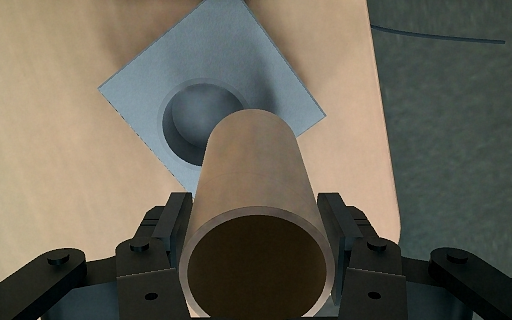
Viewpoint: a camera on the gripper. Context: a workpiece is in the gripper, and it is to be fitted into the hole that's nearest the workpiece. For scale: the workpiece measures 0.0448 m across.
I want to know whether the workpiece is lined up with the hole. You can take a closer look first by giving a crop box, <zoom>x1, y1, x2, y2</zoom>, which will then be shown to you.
<zoom>120, 30, 400, 310</zoom>
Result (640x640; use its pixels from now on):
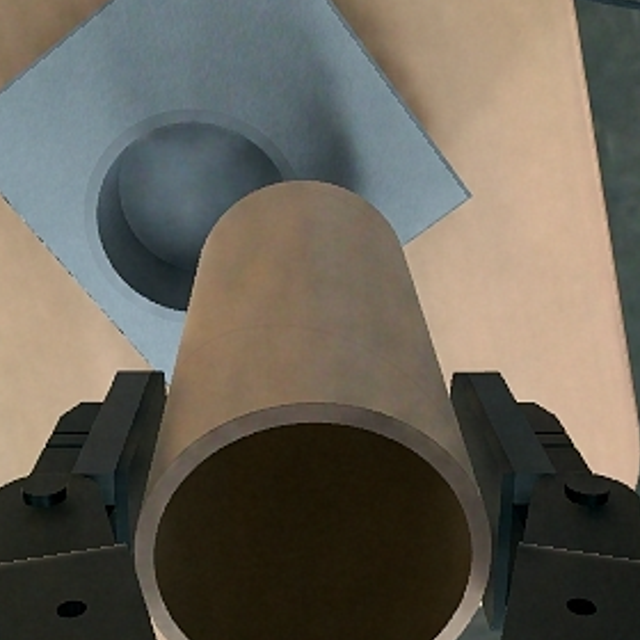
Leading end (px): [302, 281]
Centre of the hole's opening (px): [195, 220]
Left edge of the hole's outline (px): [96, 220]
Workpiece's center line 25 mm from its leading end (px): [304, 328]
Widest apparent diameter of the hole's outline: 198 px
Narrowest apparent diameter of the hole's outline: 188 px
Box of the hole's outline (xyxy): [97, 122, 292, 312]
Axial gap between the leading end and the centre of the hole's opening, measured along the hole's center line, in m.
Hard to tell from nearly end-on: probably 0.0100 to 0.0360 m. A look from the side would help.
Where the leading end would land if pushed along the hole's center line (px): [301, 246]
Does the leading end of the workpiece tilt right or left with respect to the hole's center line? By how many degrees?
0.0 degrees
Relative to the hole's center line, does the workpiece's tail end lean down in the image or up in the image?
Down
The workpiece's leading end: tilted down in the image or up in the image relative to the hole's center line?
Up
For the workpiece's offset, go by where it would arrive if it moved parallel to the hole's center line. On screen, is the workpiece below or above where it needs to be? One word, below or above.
below
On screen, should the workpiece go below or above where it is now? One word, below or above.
above
